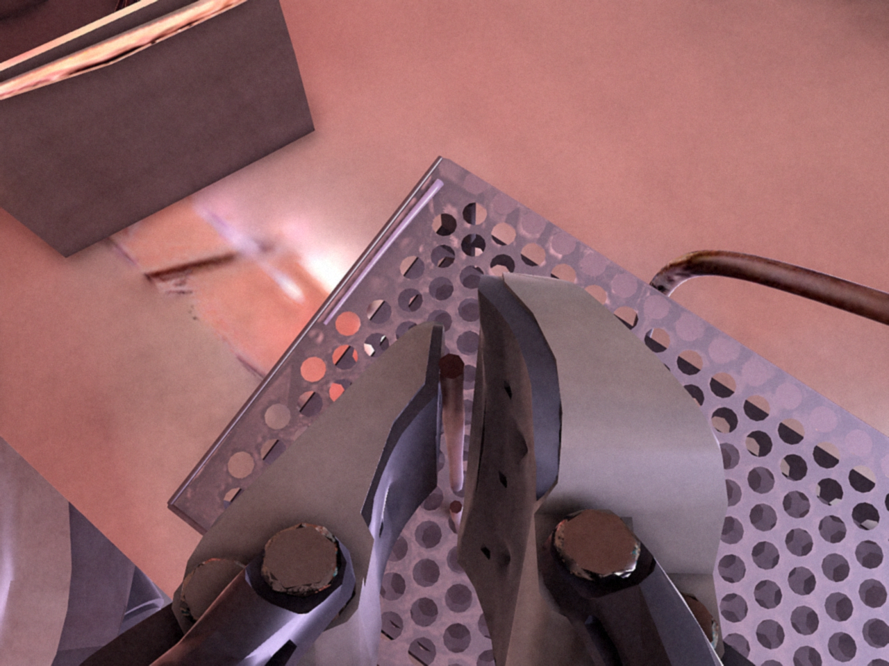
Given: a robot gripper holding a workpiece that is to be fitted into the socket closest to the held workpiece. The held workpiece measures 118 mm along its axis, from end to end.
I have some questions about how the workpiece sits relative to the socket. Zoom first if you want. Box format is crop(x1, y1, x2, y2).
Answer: crop(400, 450, 500, 550)
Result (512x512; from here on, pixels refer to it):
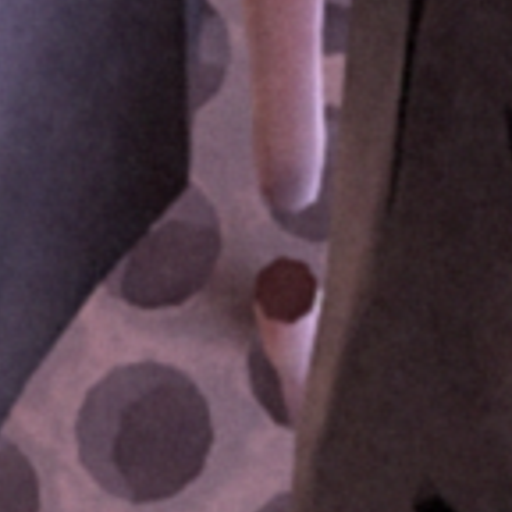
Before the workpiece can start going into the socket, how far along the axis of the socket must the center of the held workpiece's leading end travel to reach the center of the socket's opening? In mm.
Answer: Hard to tell when looking along the axis: roughly 12 to 38 mm. A look from the side would settle it.
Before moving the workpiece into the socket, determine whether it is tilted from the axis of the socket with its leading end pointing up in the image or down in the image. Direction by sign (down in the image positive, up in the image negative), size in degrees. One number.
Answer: 3
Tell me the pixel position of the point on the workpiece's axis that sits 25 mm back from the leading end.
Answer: (286, 109)
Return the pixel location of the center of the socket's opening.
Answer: (324, 174)
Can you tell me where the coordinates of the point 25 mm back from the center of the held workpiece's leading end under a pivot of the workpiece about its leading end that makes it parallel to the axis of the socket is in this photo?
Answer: (281, 137)
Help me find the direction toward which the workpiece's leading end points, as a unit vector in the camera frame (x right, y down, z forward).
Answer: [0.02, 0.31, 0.95]
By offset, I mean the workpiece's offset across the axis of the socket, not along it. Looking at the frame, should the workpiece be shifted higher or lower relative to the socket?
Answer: Higher
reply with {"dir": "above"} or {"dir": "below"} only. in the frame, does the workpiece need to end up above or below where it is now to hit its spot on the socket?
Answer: {"dir": "above"}
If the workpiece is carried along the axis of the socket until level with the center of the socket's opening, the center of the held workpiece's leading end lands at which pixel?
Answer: (296, 215)
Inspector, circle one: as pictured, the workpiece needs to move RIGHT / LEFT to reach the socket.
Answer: Right
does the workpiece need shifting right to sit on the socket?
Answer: yes
